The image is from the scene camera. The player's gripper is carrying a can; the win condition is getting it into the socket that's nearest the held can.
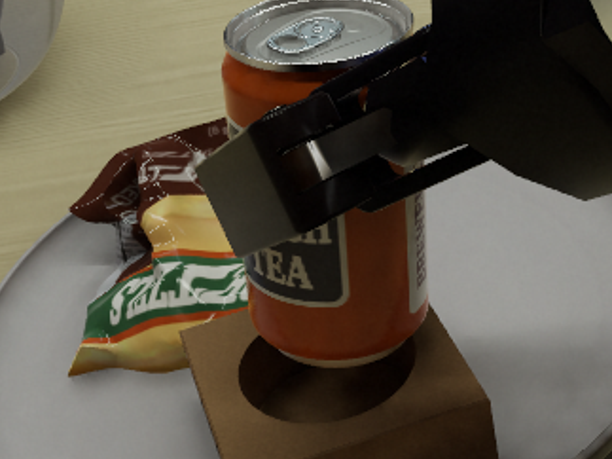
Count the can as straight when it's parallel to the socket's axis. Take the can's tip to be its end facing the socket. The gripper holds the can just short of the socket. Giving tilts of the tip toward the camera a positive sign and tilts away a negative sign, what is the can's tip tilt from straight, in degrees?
+3°
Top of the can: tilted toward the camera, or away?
Away
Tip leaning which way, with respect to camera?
Toward the camera.
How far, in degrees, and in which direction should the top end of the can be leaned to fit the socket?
7° to the left
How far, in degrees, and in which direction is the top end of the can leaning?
7° to the right
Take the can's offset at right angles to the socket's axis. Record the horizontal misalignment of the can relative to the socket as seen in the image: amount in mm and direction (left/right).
7.0 mm right
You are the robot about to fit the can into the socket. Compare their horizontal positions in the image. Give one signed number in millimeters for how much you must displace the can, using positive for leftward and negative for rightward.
+7.0 mm
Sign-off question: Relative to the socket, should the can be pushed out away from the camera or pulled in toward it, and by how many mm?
In toward the camera, 8.1 mm
